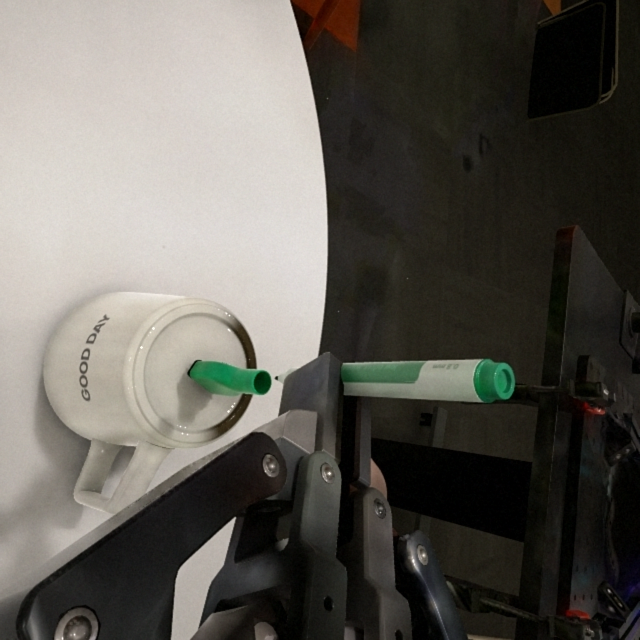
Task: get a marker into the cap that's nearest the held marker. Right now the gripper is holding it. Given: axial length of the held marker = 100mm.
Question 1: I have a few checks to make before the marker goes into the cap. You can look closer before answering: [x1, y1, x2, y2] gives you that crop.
[200, 320, 300, 420]
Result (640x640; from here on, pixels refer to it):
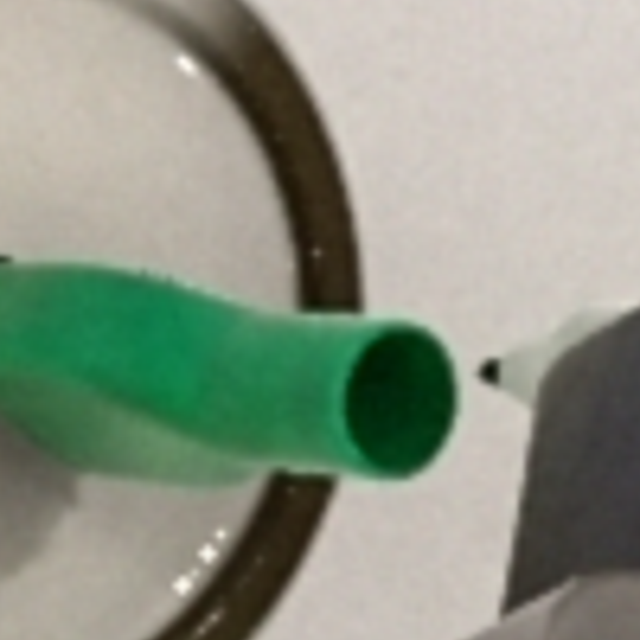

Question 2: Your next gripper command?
Swing the marker's rear end 7.4° farther from the camera, pivoting on its leading end. Shift the marker 2.2 mm down in the image and 6.4 mm farther from the camera. Then slide it straight in.

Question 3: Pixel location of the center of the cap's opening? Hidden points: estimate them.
(399, 400)

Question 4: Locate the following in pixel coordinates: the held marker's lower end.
(474, 372)

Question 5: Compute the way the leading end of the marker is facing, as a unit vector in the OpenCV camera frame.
[-0.61, 0.09, 0.79]

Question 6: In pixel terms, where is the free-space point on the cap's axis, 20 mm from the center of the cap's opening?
(599, 417)

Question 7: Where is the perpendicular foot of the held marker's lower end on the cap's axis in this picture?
(549, 413)

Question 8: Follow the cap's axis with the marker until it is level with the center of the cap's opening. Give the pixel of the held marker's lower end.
(325, 361)

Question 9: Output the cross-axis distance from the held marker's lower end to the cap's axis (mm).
6.8 mm
